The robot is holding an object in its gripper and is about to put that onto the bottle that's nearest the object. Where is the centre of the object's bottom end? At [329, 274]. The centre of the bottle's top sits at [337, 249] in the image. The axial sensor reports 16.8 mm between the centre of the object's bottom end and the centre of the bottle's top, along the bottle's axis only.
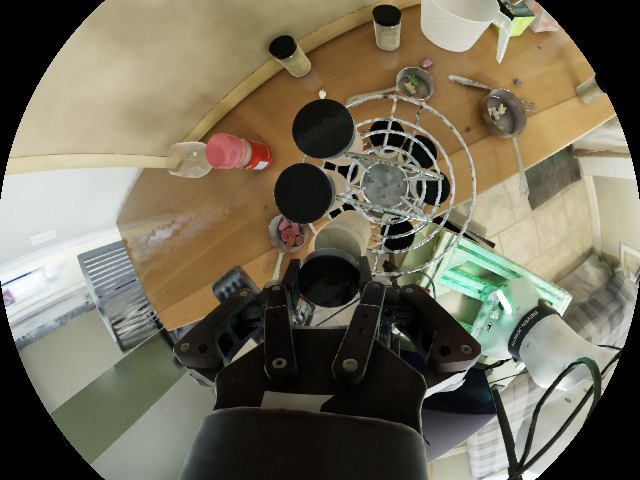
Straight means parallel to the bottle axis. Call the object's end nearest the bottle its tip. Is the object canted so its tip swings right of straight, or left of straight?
Left

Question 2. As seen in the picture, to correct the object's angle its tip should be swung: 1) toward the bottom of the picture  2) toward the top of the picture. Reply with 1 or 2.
1

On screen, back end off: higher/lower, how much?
Lower, 9°

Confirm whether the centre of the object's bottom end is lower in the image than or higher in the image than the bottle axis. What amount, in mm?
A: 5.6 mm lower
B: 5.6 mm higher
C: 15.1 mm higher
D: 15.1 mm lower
D

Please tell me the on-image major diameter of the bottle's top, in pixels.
47 px

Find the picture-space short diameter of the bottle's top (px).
44 px

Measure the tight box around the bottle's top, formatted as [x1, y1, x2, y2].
[315, 225, 361, 271]

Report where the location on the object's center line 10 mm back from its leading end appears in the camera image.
[328, 282]

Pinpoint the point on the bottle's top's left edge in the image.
[314, 247]

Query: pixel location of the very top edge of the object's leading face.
[329, 247]

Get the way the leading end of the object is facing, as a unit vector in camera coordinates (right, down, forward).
[0.09, -0.40, 0.91]

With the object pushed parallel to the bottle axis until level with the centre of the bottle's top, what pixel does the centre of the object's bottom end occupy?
[334, 266]

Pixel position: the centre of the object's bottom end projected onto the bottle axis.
[333, 255]
